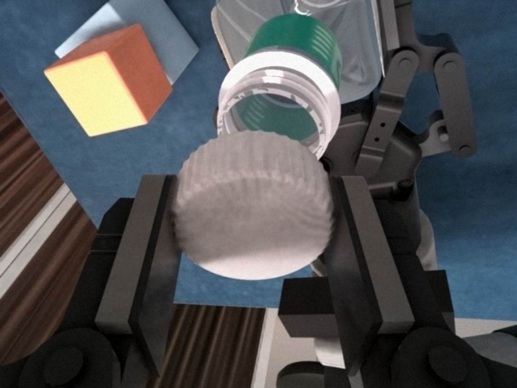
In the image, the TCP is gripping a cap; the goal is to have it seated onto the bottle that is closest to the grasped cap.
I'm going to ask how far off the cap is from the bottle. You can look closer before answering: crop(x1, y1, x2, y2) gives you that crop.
crop(100, 30, 340, 270)
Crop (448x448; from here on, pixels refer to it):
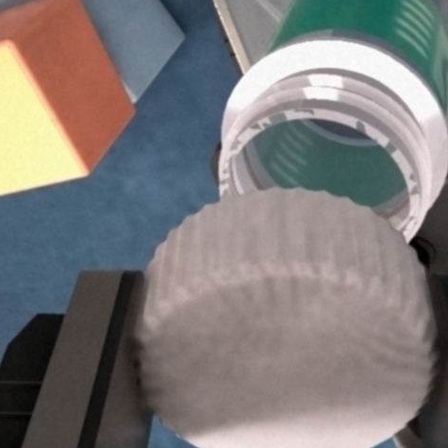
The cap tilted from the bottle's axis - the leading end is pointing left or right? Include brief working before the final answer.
Leading end at (285,303)
10 mm back along its center line: (285,359)
If it were straight, that would be at (269,358)
The difference has a component of 16.2 px right
At about 8.27 px/mm, that's 16.2 / 8.27 = 2.0 mm
Its tail end leans asin(2.0 / 10) = 12° that way, so its leading end points left
Answer: Left
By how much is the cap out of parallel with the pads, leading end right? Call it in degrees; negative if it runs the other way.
0
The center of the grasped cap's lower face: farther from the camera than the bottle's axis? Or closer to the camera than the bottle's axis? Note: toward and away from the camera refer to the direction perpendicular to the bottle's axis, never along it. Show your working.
Leading end at (285,303), bottle at (317,203)
Gap along the axis ≈ 19.8 mm
Pushed straight on, it lands at (311,216)
Its miss has a component of 14.2 px farther from the camera
Scale that way ≈ 5.44 px/mm
Offset = 14.2 / 5.44 = 2.6 mm
Answer: Farther
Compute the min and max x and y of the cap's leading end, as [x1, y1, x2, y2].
[143, 183, 426, 393]
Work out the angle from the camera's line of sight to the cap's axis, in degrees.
43°
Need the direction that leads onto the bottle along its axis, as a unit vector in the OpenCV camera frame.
[0.19, -0.67, 0.72]
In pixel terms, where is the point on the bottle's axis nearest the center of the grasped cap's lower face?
(291,289)
